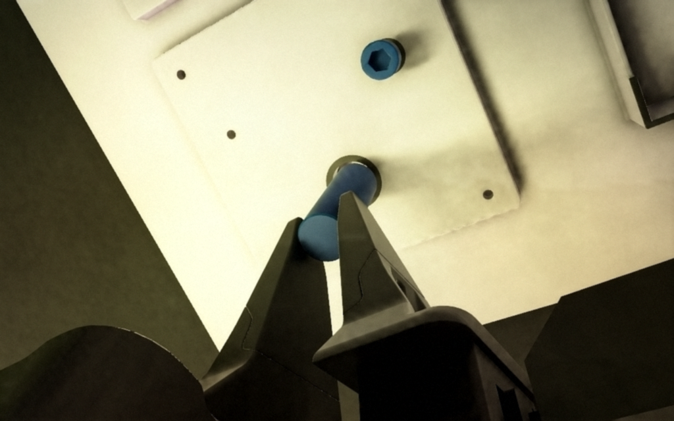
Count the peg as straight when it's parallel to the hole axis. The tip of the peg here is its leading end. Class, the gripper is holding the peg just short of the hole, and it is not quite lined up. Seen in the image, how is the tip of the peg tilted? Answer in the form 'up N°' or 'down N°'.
up 4°

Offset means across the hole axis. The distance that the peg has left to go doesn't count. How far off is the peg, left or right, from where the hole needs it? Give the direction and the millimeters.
2 mm right

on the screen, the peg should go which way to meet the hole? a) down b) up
a

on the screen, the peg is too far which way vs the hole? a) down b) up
b
